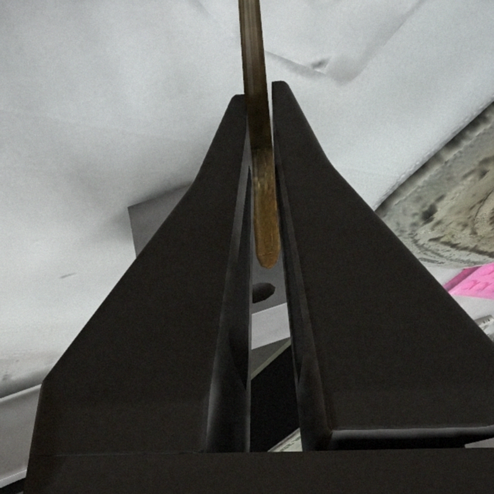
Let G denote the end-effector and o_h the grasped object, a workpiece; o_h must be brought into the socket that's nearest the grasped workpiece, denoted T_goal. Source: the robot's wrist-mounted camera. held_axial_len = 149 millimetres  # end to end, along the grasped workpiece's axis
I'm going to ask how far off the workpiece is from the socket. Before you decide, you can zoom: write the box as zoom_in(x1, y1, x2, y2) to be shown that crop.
zoom_in(220, 200, 360, 340)
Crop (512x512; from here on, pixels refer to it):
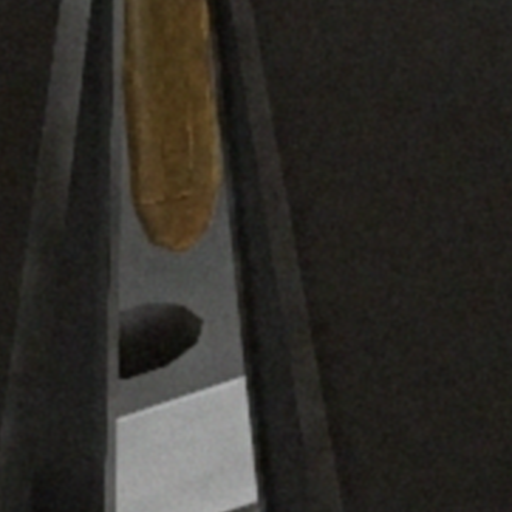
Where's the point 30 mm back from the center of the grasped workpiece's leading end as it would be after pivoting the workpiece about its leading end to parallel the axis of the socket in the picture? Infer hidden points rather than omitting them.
(128,55)
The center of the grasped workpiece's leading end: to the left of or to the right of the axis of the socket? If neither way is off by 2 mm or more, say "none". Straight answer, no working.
Right
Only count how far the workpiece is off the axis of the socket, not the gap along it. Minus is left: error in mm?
6 mm
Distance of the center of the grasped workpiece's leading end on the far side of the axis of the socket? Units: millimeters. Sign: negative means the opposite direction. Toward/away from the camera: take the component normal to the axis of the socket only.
1
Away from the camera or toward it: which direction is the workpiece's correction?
Toward the camera.
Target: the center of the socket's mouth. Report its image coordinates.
(138,340)
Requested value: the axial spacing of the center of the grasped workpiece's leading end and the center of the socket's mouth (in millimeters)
14 mm
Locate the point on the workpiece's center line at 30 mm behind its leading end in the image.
(165,49)
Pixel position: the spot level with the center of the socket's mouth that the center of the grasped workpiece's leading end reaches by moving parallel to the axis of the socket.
(199,315)
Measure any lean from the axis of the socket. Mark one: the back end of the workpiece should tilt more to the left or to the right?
left
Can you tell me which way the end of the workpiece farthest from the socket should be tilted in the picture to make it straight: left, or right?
Left
